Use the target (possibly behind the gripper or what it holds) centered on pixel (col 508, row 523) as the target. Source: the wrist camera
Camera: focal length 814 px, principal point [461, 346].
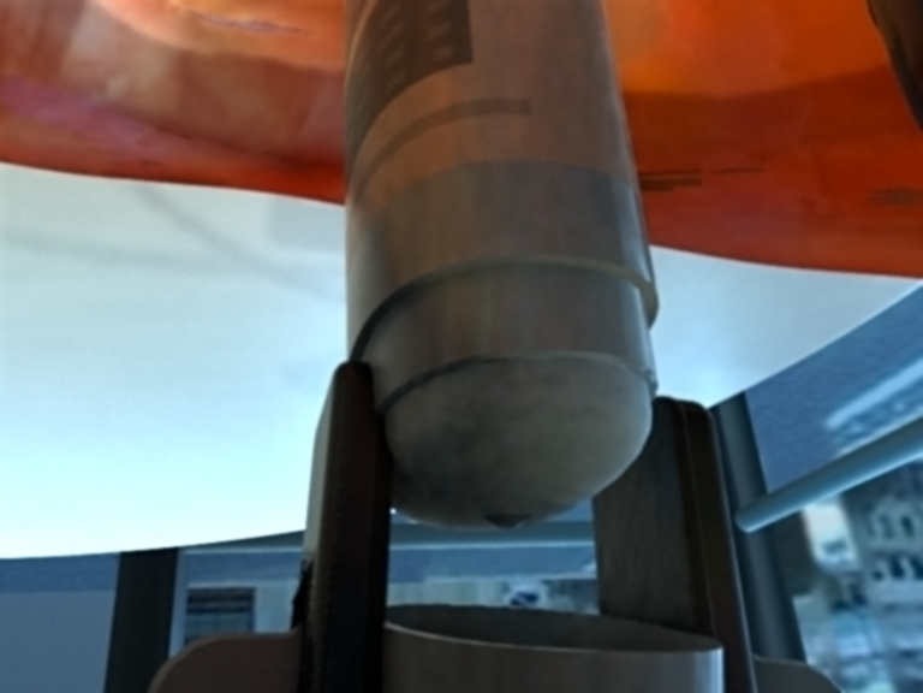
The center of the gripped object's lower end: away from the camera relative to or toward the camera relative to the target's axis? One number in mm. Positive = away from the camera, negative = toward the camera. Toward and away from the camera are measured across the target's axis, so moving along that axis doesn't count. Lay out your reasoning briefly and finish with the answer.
Leading end at [523, 622], target at [508, 523]
Gap along the axis ≈ 9.6 mm
Pushed straight on, it lands at [514, 526]
Its miss has a component of 3.5 px away from the camera
Scale that way ≈ 2.07 px/mm
Offset = 3.5 / 2.07 = 1.7 mm
So: 1.7
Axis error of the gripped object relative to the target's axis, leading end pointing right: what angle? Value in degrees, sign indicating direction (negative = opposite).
8
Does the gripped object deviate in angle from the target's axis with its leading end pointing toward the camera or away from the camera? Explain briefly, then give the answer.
If it were straight, the gripped object would be seen about 84° from end-on
It's seen about 95° from end-on
Its rear end leans 95 - 84 = 11° away from the camera, so its leading end points toward the camera
So: Toward
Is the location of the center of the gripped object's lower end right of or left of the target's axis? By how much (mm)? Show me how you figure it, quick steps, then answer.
Leading end at [523, 622], target at [508, 523]
Gap along the axis ≈ 9.6 mm
Pushed straight on, it lands at [514, 526]
Its miss has a component of 6.3 px right
Scale that way ≈ 9.64 px/mm
Offset = 6.3 / 9.64 = 0.7 mm
So: Right, 0.7 mm
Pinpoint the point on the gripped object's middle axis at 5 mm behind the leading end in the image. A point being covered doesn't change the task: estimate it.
[522, 675]
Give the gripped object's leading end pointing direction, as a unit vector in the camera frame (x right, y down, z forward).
[0.05, -0.97, 0.24]
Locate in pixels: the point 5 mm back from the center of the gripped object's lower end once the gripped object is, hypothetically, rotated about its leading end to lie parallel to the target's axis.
[529, 676]
